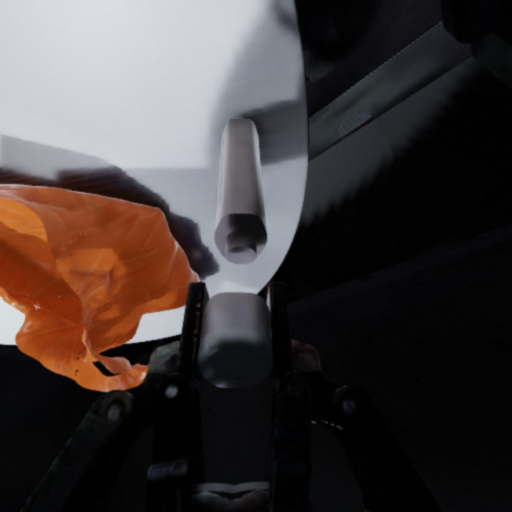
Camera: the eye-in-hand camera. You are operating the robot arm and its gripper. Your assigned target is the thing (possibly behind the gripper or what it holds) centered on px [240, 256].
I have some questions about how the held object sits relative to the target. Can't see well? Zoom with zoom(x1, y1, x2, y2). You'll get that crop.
zoom(120, 190, 350, 420)
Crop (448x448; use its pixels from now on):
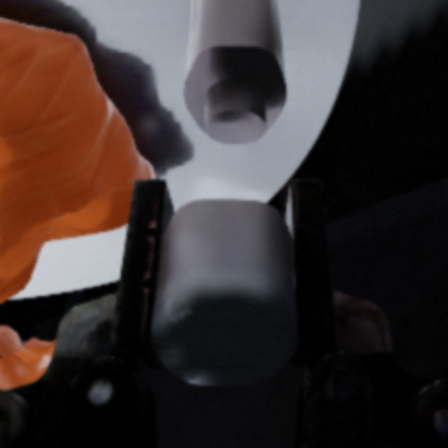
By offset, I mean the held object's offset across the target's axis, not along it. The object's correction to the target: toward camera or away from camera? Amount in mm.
Away from camera, 8.7 mm.
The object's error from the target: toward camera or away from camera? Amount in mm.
Toward camera, 8.7 mm.
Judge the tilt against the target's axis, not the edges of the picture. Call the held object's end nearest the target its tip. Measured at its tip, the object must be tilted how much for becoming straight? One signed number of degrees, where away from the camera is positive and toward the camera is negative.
-10°
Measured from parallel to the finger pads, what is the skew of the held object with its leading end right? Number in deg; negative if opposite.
0
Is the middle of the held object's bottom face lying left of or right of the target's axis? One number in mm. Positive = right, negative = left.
-1.8
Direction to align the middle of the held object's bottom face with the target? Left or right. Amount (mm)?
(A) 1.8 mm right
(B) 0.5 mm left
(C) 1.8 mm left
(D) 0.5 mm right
A
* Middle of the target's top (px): [235, 129]
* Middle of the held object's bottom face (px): [227, 257]
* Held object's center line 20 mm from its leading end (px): [225, 343]
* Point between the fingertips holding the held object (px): [229, 196]
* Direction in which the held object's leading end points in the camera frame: [-0.02, -0.71, 0.70]
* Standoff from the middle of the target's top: 42.3 mm
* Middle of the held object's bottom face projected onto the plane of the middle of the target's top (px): [229, 111]
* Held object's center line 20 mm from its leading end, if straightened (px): [226, 348]
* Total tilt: 10°
